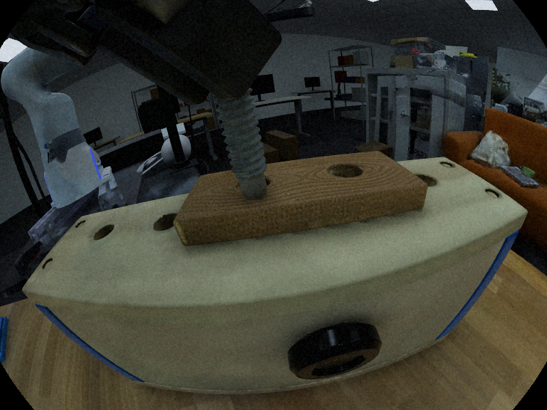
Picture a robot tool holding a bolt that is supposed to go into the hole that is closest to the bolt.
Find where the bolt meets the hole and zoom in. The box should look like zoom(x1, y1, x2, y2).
zoom(170, 110, 340, 280)
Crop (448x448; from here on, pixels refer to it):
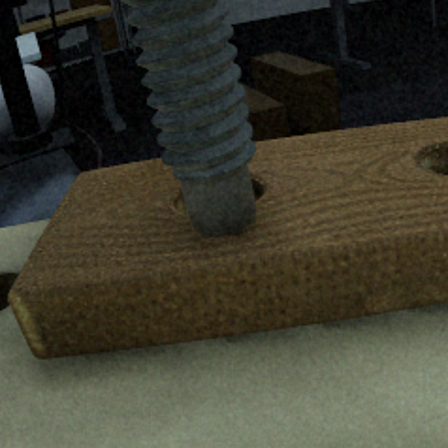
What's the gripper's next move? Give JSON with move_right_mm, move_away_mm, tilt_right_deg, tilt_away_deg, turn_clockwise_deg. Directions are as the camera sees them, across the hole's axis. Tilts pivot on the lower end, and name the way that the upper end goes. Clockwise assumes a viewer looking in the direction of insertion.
{"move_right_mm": -0.2, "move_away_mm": 9.8, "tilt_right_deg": 2, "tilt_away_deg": 2, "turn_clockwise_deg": 0}
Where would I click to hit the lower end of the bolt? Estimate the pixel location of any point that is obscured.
[224, 220]
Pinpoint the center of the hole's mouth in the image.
[217, 192]
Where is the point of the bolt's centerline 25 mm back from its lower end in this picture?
[180, 26]
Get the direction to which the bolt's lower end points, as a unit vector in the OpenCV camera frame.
[0.16, 0.83, 0.54]
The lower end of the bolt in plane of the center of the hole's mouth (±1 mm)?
Yes
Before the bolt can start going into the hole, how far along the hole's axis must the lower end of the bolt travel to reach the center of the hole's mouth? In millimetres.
0 mm
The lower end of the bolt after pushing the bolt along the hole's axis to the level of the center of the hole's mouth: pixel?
[225, 223]
